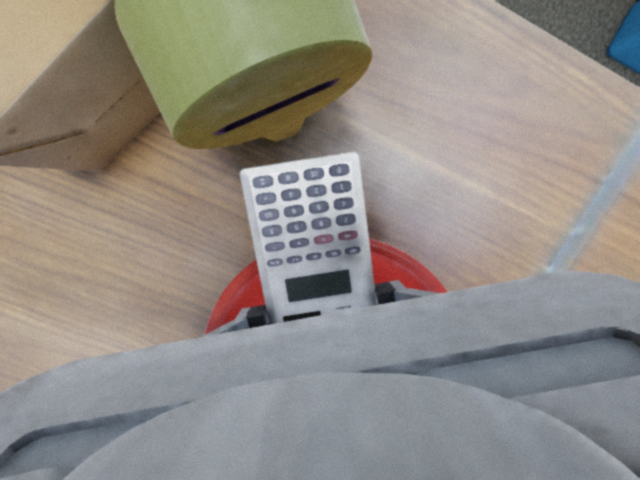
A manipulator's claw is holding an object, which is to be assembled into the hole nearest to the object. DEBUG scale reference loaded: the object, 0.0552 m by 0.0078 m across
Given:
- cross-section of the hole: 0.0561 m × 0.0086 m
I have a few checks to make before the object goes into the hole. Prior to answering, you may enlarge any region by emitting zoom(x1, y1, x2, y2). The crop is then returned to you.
zoom(110, 10, 490, 390)
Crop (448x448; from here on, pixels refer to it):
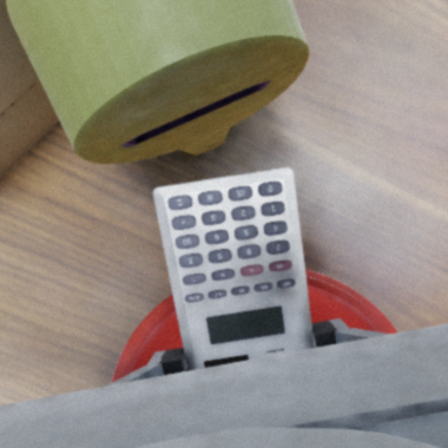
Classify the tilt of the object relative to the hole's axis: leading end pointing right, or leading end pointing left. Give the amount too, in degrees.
14 degrees right
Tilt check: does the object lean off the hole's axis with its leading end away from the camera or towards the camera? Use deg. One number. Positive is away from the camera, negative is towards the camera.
-1
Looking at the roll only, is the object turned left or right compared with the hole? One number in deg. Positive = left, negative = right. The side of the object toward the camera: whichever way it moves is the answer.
0
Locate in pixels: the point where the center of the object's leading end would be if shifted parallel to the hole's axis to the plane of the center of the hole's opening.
(196, 114)
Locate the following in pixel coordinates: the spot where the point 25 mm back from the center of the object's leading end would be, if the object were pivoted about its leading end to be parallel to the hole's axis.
(247, 236)
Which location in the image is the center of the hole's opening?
(196, 114)
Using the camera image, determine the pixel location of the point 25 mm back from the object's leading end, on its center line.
(232, 240)
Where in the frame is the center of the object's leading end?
(222, 177)
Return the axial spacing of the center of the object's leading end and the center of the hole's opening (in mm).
24.8
